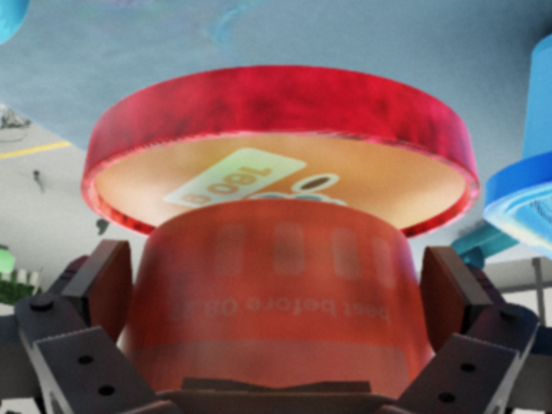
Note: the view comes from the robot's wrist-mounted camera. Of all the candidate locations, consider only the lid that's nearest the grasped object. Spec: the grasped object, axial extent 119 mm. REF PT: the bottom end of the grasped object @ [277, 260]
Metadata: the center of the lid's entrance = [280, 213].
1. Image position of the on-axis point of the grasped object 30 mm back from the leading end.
[275, 352]

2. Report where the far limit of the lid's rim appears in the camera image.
[279, 253]

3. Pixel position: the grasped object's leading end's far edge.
[276, 301]

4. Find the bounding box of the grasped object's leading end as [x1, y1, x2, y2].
[144, 195, 410, 301]

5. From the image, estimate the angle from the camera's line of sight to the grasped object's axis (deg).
67.3°

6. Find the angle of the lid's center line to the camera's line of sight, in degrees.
73.6°

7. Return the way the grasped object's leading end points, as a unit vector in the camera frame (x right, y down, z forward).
[0.03, -0.82, 0.57]

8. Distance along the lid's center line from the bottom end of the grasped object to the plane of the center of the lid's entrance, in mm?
10.6 mm

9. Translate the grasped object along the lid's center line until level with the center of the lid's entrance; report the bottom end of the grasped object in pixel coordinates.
[277, 227]

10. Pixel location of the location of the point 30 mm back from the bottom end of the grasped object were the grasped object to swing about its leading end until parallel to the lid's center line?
[275, 355]

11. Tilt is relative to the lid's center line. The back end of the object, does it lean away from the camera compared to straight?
No

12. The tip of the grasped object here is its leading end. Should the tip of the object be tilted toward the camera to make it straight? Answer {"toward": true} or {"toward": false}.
{"toward": true}

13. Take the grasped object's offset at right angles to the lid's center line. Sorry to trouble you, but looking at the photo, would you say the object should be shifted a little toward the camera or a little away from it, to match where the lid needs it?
toward

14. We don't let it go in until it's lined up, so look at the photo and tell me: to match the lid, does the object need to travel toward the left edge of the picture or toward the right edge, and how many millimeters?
Toward the right edge, 0.7 mm

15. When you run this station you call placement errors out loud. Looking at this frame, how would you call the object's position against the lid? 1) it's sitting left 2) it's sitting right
1
